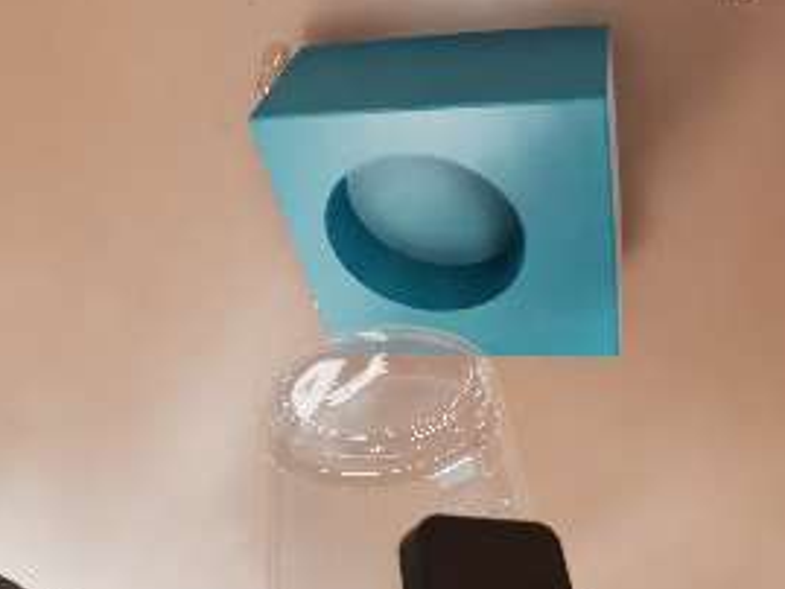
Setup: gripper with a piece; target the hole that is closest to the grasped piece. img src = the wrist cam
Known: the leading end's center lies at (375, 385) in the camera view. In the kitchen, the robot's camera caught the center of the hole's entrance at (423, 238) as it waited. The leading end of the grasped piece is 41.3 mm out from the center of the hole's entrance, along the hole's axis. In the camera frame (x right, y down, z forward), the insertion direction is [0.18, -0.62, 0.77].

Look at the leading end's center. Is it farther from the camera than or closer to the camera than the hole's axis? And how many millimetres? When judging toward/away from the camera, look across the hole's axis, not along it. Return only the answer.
0 mm
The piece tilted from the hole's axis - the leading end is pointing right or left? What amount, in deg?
21.7 degrees left
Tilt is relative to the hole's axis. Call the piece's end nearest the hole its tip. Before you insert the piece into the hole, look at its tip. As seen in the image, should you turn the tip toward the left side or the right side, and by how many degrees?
The right side, 21.7 degrees
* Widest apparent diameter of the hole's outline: 205 px
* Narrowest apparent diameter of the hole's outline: 152 px
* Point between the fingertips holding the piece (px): (384, 579)
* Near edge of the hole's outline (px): (449, 159)
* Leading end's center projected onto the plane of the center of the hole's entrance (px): (423, 238)
